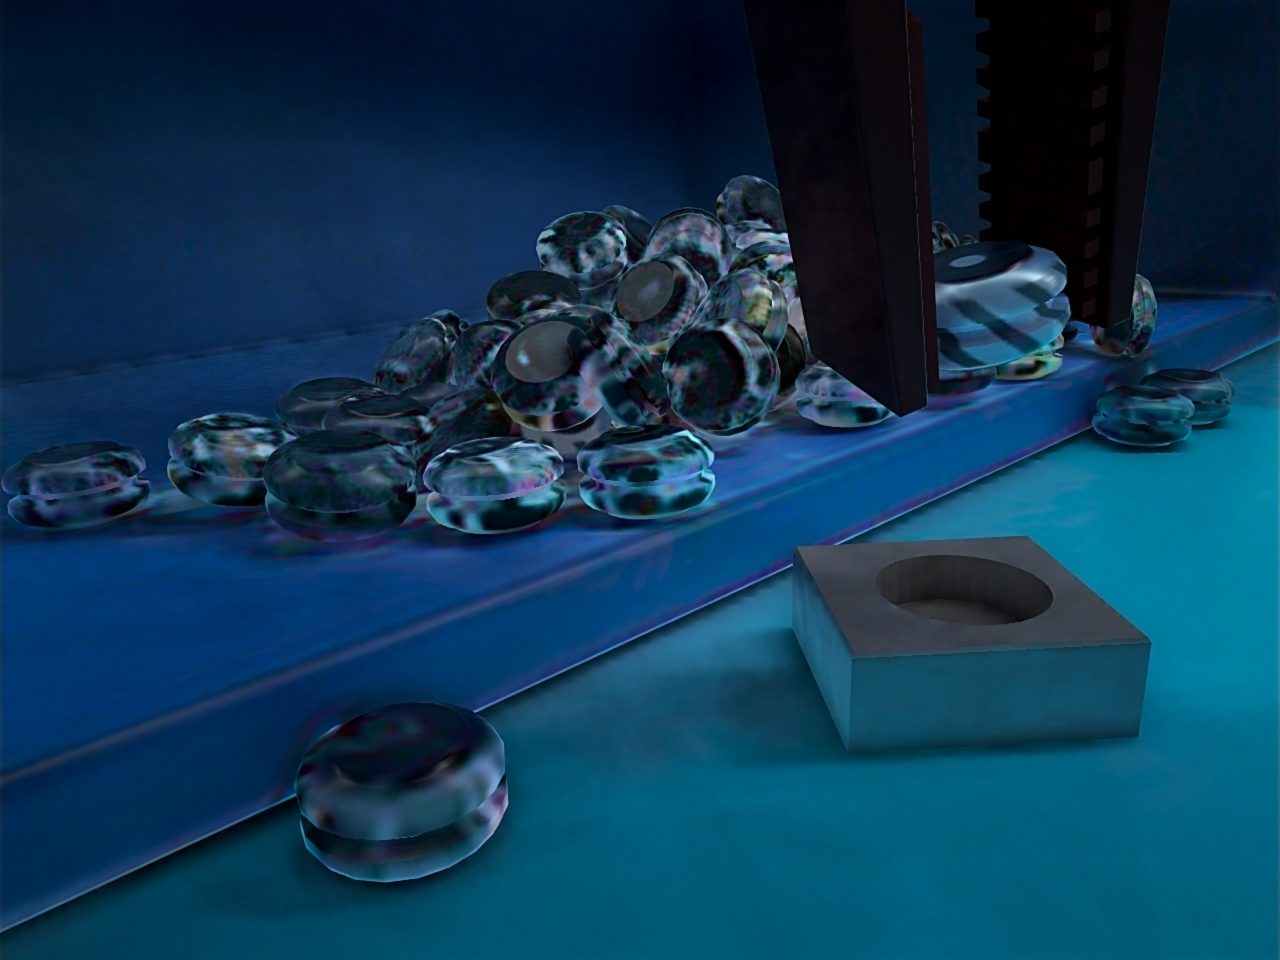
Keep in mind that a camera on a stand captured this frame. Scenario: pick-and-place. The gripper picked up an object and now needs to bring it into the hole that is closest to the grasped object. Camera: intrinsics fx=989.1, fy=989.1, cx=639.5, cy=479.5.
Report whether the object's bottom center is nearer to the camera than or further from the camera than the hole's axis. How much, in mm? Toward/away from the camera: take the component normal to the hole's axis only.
further, 4.2 mm
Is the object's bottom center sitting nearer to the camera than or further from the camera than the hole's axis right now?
further
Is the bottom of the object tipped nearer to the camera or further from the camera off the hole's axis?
further
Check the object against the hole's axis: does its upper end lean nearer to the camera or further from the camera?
nearer
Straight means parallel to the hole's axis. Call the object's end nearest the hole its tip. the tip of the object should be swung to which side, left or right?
left
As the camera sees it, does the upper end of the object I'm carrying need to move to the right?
Yes
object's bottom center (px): [979, 348]
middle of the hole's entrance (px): [961, 587]
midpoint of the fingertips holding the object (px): [963, 329]
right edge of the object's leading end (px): [1061, 336]
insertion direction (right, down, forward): [0.03, 0.95, 0.31]
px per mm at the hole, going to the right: 7.7
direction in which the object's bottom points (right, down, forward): [0.27, 0.87, 0.40]
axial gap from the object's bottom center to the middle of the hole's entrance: 32.3 mm
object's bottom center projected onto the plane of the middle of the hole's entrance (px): [962, 575]
